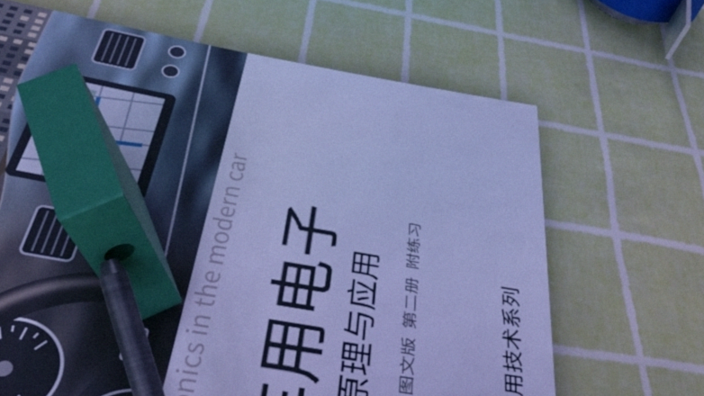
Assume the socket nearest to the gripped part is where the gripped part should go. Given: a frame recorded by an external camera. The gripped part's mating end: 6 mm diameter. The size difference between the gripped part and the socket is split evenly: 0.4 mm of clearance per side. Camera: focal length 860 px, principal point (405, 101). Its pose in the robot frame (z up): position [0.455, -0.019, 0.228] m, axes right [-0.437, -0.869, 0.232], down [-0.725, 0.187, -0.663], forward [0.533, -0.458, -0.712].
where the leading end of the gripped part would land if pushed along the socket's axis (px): (106, 254)
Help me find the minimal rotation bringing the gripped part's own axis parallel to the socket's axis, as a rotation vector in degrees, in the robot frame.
[0, 14, 0]
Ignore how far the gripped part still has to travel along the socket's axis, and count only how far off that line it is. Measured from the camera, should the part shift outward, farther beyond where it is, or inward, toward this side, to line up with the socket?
Outward
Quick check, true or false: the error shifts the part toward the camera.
True
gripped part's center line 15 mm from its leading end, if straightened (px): (128, 320)
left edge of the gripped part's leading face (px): (98, 266)
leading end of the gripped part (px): (109, 262)
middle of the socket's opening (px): (119, 253)
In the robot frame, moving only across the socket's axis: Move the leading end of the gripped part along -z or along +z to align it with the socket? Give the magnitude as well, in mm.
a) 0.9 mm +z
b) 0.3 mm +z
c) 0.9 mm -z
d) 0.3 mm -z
c
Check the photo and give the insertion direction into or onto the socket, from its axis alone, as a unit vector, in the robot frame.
[1.00, 0.02, 0.00]
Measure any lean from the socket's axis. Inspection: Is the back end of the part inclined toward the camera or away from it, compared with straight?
The back end is inclined 14° away from the camera.
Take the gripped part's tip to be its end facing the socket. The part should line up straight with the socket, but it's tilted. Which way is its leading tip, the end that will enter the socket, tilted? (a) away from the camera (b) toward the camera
b
